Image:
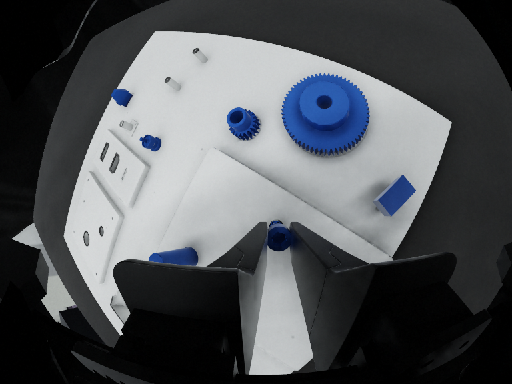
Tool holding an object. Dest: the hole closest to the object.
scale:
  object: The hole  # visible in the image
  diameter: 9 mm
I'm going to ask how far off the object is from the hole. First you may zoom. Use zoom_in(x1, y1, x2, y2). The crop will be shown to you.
zoom_in(210, 180, 310, 280)
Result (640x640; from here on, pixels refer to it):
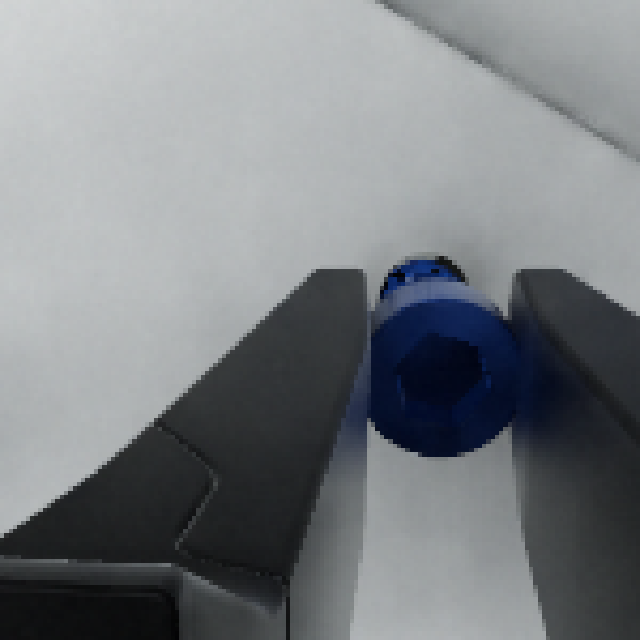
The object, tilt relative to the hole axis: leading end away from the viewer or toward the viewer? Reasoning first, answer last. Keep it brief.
Leading end at [420, 299]
20 mm back along its center line: [435, 351]
If it were straight, that would be at [357, 311]
The difference has a component of 65.0 px toward the viewer
At about 11.61 px/mm, that's 65.0 / 11.61 = 5.6 mm
Its back end leans asin(5.6 / 20) = 16° that way, so its leading end points away from the viewer
Final answer: Away
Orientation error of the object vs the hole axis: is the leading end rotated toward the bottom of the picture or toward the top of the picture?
Up
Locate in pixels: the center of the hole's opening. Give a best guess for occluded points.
[425, 298]
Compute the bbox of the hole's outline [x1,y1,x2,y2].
[381, 253, 469, 343]
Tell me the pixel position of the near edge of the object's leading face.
[462, 289]
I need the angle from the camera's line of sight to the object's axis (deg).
13°
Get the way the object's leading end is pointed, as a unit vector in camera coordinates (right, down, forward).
[0.03, -0.06, 1.00]
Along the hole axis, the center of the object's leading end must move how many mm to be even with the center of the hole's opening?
3.6 mm
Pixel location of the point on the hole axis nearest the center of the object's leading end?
[415, 300]
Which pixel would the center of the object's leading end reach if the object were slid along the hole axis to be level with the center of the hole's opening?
[429, 297]
